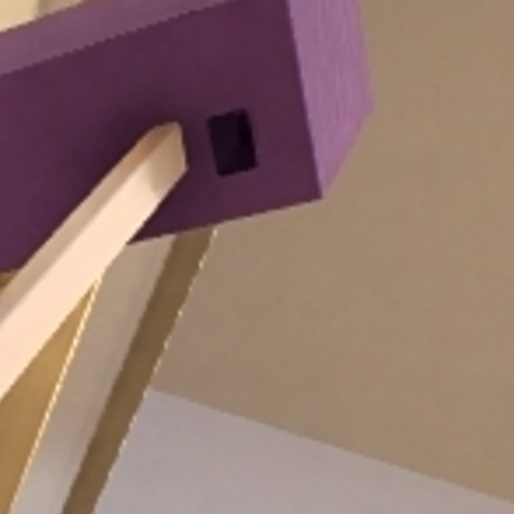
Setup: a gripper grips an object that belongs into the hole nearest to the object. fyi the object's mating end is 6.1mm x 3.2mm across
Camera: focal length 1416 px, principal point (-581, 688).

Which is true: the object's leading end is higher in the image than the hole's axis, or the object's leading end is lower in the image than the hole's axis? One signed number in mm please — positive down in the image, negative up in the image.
+1.8
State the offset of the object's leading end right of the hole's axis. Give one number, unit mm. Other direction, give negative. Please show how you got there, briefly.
Leading end at (168, 149), hole at (232, 143)
Gap along the axis ≈ 1.4 mm
Pushed straight in, it lands at (171, 146)
Its miss has a component of 56.6 px left
Scale that way ≈ 9.06 px/mm
Offset = 56.6 / 9.06 = 6.2 mm
Final answer: -6.2
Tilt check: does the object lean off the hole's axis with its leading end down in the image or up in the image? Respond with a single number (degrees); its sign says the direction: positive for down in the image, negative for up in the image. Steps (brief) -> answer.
Leading end at (168, 149)
50 mm back along its center line: (37, 310)
If it were straight, that would be at (36, 316)
The difference has a component of 6.4 px up in the image
At about 9.79 px/mm, that's 6.4 / 9.79 = 0.7 mm
Its back end leans asin(0.7 / 50) = 1° that way, so its leading end points down in the image
Final answer: +1
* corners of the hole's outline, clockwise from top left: (205, 118), (247, 106), (258, 167), (217, 178)
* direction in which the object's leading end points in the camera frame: [0.58, -0.55, 0.61]
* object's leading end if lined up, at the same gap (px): (229, 146)
